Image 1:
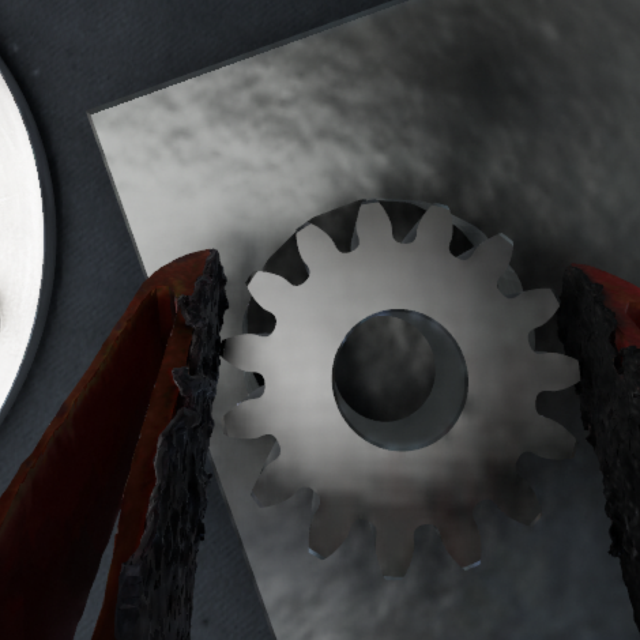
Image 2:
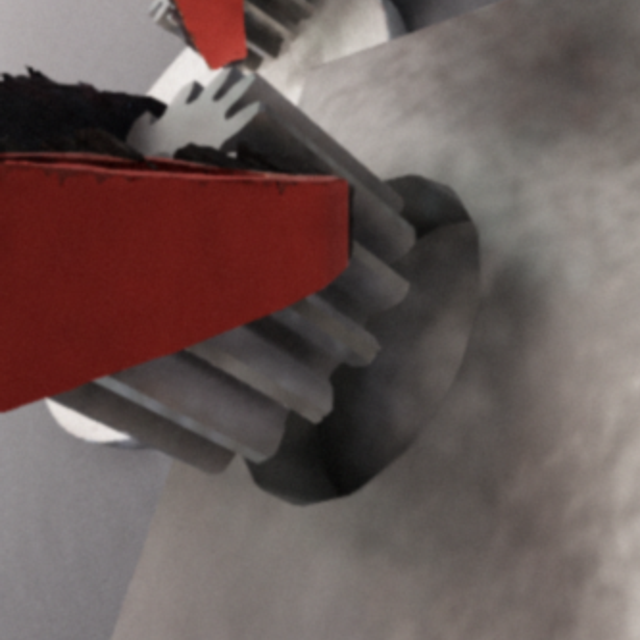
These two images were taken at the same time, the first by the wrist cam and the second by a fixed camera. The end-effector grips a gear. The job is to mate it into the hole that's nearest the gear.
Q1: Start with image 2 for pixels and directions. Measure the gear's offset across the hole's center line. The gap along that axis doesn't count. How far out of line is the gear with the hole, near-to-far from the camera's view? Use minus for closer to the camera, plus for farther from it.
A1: +1.9 mm

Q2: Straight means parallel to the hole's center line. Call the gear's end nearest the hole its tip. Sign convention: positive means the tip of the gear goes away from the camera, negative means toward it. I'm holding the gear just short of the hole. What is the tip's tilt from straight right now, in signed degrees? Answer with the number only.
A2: -3

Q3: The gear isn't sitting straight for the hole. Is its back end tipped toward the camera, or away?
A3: Away

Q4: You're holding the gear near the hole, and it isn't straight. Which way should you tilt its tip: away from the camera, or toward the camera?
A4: away

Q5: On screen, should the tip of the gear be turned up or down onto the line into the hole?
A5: up

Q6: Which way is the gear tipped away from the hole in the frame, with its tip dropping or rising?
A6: dropping

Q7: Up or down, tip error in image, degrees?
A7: Down 9°

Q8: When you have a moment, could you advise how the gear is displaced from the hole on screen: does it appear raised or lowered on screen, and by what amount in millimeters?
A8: Lowered, 1.9 mm

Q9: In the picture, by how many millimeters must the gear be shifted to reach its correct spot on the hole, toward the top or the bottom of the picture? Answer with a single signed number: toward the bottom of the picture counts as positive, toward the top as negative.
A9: -1.9 mm
